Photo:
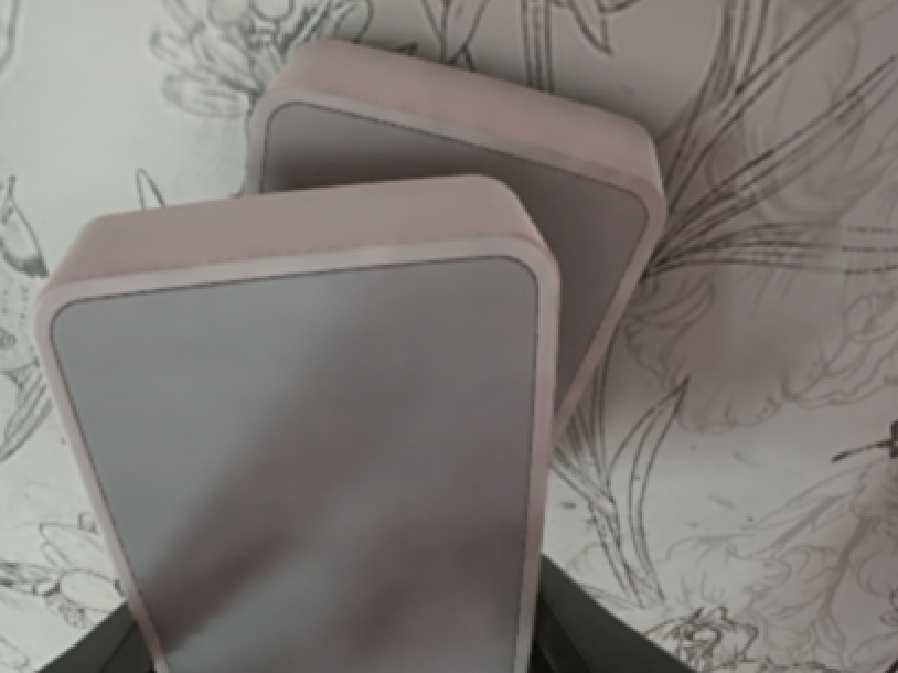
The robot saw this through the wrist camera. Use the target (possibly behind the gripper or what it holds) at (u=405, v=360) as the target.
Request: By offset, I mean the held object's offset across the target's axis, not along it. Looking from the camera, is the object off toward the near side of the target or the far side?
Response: Far side
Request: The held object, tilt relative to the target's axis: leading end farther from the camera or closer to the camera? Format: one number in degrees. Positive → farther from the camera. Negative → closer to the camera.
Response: 13
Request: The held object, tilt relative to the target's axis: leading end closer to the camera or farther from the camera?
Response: farther
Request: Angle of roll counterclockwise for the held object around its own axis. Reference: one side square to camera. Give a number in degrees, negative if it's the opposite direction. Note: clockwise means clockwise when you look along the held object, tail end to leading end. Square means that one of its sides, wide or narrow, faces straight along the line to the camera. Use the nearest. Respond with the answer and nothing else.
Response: 5
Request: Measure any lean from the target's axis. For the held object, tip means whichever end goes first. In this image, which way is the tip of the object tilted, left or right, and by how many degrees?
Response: Left, 12 degrees
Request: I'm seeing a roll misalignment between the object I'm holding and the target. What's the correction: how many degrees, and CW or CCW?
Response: 15° CW
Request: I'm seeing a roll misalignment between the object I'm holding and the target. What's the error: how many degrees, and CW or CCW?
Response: 15° CCW
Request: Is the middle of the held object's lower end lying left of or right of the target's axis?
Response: left
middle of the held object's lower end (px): [323, 461]
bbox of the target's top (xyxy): [219, 72, 685, 549]
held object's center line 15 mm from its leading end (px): [324, 522]
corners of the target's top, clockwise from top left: [252, 72], [685, 190], [500, 549], [219, 473]
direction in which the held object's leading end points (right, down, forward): [-0.03, -0.57, 0.82]
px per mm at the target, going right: 5.4
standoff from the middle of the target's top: 23.5 mm
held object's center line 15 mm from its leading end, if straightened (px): [301, 531]
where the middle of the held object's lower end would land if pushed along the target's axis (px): [351, 368]
